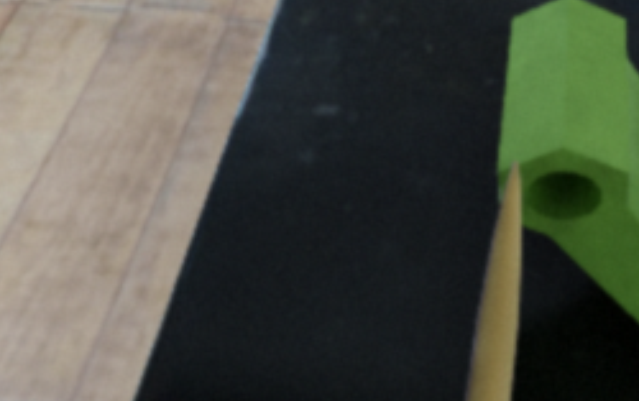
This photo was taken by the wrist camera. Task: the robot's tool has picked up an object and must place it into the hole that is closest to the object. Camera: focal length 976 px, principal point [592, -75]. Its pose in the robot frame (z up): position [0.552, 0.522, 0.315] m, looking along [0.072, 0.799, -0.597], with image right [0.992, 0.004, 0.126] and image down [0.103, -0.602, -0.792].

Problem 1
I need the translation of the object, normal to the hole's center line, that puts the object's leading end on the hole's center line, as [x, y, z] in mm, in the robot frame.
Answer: [6.6, 0.0, -7.4]
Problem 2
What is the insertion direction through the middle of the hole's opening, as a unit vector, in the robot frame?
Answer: [0.00, 1.00, 0.00]
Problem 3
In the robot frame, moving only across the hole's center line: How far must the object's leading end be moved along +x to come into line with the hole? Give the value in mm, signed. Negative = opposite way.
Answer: +7
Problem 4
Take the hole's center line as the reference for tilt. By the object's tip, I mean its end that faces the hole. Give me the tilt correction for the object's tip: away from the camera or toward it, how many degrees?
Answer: Toward the camera, 6°
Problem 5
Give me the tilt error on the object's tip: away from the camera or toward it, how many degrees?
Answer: Away from the camera, 6°
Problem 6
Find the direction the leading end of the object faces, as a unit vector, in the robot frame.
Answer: [0.01, 0.99, -0.10]
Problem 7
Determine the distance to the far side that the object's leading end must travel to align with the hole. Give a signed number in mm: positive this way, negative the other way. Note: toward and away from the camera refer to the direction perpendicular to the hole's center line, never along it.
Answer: +8
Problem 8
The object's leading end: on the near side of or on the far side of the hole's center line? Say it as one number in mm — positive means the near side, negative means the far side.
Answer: +8
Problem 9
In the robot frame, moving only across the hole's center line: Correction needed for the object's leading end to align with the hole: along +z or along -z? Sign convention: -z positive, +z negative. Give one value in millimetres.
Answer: +7
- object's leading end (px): [515, 162]
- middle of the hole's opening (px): [564, 196]
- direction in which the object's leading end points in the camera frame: [0.00, -0.51, 0.86]
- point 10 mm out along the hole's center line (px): [561, 266]
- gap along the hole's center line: 1 mm
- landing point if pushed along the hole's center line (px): [516, 153]
